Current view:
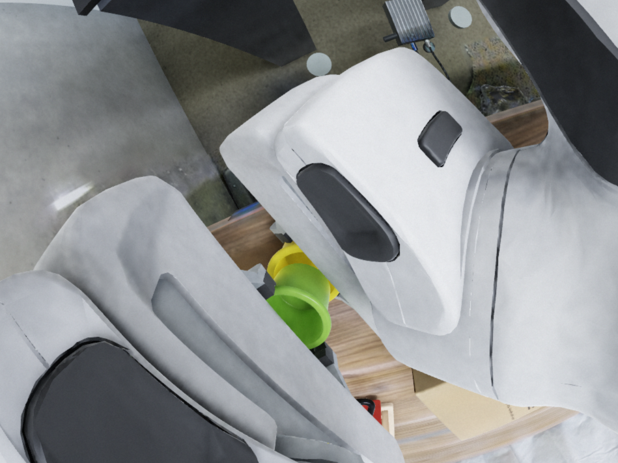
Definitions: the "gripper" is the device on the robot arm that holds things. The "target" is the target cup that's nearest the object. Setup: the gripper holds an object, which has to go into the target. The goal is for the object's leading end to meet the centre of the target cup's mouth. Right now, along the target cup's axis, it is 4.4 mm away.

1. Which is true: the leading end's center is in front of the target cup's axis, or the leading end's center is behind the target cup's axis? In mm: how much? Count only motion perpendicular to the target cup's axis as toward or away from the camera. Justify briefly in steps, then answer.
Leading end at [302, 287], target cup at [304, 279]
Gap along the axis ≈ 4.4 mm
Pushed straight in, it lands at [303, 283]
Its miss has a component of 4.4 px away from the viewer
Scale that way ≈ 1.11 px/mm
Offset = 4.4 / 1.11 = 4.0 mm
So: 4.0 mm behind
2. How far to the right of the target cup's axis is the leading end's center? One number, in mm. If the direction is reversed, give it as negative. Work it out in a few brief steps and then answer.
Leading end at [302, 287], target cup at [304, 279]
Gap along the axis ≈ 4.4 mm
Pushed straight in, it lands at [303, 283]
Its miss has a component of 1.0 px to the left
Scale that way ≈ 1.42 px/mm
Offset = 1.0 / 1.42 = 0.7 mm
So: -0.7
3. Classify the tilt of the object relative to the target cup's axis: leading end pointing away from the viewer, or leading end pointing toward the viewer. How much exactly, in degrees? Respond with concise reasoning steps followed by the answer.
Leading end at [302, 287]
30 mm back along its center line: [291, 315]
If it were straight, that would be at [296, 317]
The difference has a component of 1.1 px toward the viewer
At about 1.13 px/mm, that's 1.1 / 1.13 = 1.0 mm
Its tail end leans asin(1.0 / 30) = 2° that way, so its leading end points away from the viewer
So: 2 degrees away
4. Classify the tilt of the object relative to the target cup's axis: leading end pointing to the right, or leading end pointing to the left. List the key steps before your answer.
Leading end at [302, 287]
30 mm back along its center line: [291, 315]
If it were straight, that would be at [296, 317]
The difference has a component of 5.6 px to the left
At about 1.63 px/mm, that's 5.6 / 1.63 = 3.4 mm
Its tail end leans asin(3.4 / 30) = 7° that way, so its leading end points to the right
So: Right
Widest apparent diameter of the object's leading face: 57 px
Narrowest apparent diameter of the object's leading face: 44 px
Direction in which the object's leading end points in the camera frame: [0.25, -0.44, 0.87]
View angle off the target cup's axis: 38 degrees
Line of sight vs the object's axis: 38 degrees
